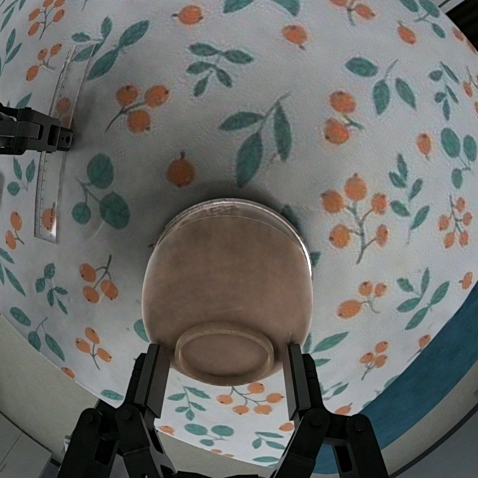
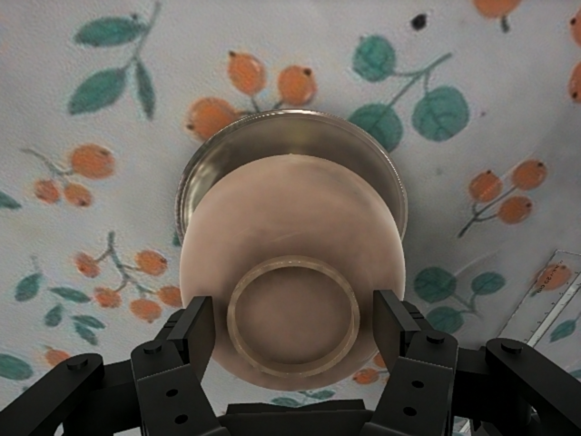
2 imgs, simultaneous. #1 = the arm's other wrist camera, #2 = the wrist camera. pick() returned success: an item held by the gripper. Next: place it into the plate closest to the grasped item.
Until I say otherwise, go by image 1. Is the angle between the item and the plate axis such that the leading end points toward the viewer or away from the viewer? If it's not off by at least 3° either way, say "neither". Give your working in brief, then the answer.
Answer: Leading end at (227, 294)
50 mm back along its center line: (224, 349)
If it were straight, that would be at (223, 335)
The difference has a component of 15.7 px away from the viewer
At about 1.42 px/mm, that's 15.7 / 1.42 = 11.1 mm
Its tail end leans asin(11.1 / 50) = 13° that way, so its leading end points toward the viewer
Answer: Toward
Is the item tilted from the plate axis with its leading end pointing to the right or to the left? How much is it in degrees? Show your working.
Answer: Leading end at (227, 294)
50 mm back along its center line: (224, 349)
If it were straight, that would be at (223, 335)
The difference has a component of 2.3 px to the right
At about 1.85 px/mm, that's 2.3 / 1.85 = 1.2 mm
Its tail end leans asin(1.2 / 50) = 1° that way, so its leading end points to the left
Answer: 1° left
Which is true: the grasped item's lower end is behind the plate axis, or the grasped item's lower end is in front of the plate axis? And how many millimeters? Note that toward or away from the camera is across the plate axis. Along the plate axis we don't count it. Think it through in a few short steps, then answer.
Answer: Image 1: leading end at (227, 294), plate at (229, 285)
Image 2: leading end at (292, 263), plate at (291, 226)
Let g be the gap along the axis, d the offset away from image 1's camera, and s the offset to the right in image 1
s ≈ -0.5 mm
In image 1 it looks 6.5 mm out along the axis: 0.41 g + 0.91 d = 6.5
In image 2 it looks 20.0 mm out along the axis: 0.51 g - 0.86 d - 0.1 s = 20.0
Solving: g = 29.1 mm, d = -6.0 mm
Answer: 6.0 mm in front
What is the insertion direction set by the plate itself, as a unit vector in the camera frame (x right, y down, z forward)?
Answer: [0.00, -0.23, 0.97]
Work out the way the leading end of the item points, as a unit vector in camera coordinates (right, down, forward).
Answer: [0.00, -0.44, 0.90]
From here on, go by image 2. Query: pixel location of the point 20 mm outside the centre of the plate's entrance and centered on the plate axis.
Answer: (291, 244)
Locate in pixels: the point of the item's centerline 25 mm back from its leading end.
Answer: (292, 283)
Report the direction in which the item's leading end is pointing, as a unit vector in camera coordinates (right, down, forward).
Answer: [0.00, -0.28, 0.96]
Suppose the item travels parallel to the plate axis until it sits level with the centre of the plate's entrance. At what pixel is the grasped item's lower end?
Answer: (291, 235)
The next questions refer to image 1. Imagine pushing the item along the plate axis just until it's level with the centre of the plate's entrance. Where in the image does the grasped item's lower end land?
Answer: (229, 278)
